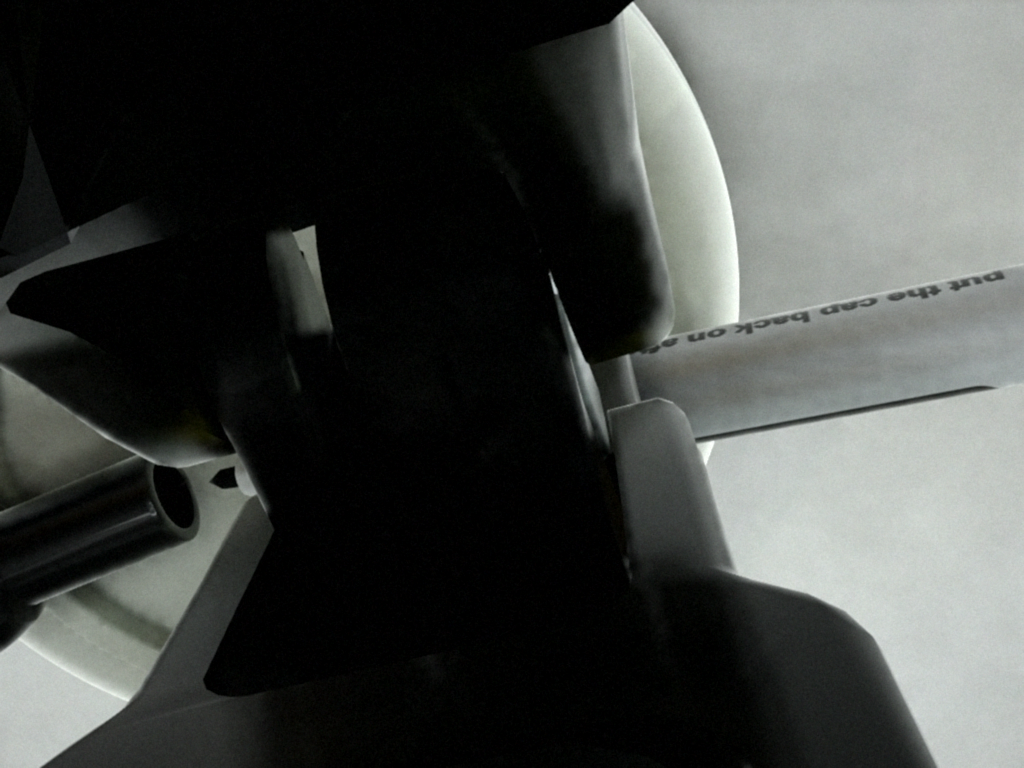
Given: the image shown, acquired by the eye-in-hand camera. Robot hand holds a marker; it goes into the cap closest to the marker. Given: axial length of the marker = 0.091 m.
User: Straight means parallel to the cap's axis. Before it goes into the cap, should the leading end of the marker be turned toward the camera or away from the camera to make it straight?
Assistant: toward
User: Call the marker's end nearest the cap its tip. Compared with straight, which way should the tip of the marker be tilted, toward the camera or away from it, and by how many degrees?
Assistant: Toward the camera, 6°
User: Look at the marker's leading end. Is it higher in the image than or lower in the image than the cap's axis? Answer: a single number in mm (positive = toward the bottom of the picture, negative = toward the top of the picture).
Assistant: 0.2
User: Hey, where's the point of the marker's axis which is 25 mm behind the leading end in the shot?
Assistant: [446, 436]
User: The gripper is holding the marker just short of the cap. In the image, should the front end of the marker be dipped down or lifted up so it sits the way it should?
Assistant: down
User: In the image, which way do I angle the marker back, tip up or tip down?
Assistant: Tip down
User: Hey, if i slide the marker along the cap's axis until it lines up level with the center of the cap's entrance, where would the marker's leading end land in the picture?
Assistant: [167, 499]
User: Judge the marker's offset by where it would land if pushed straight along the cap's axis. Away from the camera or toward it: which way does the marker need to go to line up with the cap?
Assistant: away
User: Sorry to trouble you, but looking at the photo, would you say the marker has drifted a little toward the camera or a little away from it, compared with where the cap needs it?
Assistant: toward
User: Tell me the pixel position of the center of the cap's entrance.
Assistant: [174, 493]
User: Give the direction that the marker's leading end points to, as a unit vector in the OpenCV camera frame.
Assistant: [-0.95, 0.19, 0.24]
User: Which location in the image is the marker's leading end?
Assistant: [208, 482]
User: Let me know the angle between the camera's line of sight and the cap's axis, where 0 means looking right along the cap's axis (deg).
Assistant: 65
